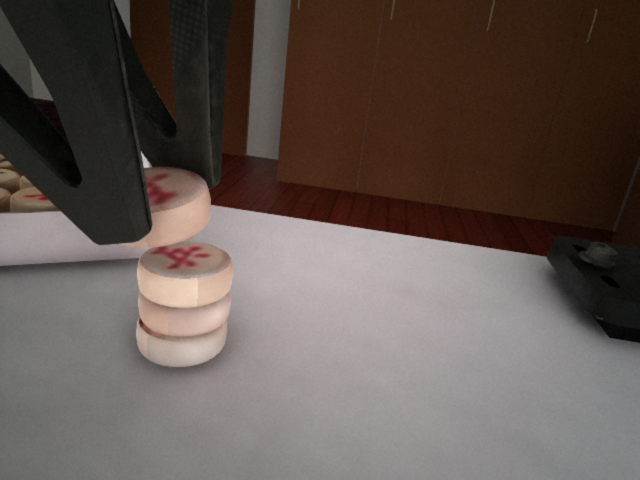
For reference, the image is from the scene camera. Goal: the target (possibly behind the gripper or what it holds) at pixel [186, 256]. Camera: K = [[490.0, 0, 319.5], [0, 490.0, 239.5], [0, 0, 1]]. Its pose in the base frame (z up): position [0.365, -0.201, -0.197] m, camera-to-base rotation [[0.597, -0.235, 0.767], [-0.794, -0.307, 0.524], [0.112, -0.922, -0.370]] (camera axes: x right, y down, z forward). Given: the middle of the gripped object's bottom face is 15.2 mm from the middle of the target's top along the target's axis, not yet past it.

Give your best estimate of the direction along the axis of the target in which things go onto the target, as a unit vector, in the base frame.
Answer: [0.00, 0.00, -1.00]
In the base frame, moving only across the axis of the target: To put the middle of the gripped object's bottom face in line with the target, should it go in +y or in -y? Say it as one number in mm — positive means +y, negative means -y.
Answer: 5.4
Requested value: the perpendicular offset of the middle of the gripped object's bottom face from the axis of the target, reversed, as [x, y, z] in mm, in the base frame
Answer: [13.4, 5.4, 0.0]
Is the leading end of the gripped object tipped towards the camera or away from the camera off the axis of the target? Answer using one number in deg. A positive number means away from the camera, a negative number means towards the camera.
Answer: 8
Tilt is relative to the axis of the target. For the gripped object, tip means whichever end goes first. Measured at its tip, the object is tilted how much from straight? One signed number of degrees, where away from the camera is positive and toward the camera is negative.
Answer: +8°
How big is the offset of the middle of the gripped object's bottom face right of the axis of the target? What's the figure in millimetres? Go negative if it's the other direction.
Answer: -7.3
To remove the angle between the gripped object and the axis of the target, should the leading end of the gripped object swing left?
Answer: Yes
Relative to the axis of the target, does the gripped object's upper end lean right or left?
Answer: Left
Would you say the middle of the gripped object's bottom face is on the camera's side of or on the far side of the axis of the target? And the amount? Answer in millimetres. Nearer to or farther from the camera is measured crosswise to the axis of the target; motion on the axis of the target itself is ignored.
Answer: 12.4 mm to the camera's side
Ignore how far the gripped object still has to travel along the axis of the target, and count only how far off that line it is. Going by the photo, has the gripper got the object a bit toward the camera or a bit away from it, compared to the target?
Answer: A bit toward the camera, 12.4 mm.
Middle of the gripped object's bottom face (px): (157, 222)
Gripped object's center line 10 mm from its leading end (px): (151, 186)
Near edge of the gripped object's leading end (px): (157, 250)
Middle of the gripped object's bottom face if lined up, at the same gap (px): (187, 206)
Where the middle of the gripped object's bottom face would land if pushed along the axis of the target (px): (158, 276)
